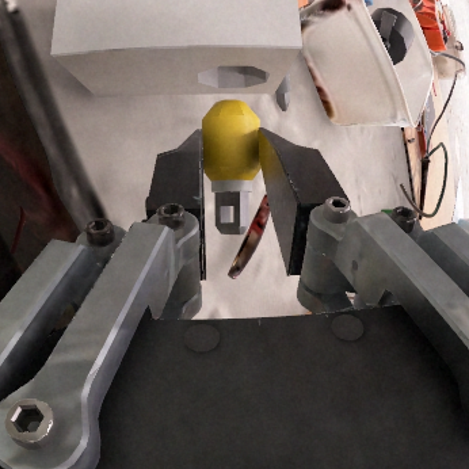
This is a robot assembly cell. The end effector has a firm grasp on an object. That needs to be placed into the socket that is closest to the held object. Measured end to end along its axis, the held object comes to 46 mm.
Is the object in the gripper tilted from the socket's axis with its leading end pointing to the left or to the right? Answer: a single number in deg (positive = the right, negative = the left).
0
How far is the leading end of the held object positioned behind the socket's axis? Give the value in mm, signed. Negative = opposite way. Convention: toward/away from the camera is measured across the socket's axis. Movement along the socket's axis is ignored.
1.5
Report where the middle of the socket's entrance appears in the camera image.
x=233, y=77
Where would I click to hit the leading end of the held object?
x=229, y=103
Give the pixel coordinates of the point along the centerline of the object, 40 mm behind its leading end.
x=231, y=215
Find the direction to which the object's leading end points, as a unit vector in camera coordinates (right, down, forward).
[-0.01, -1.00, 0.07]
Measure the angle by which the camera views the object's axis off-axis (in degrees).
75°
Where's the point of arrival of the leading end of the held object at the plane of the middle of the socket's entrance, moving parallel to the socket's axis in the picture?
x=229, y=79
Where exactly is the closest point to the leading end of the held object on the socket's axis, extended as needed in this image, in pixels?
x=234, y=101
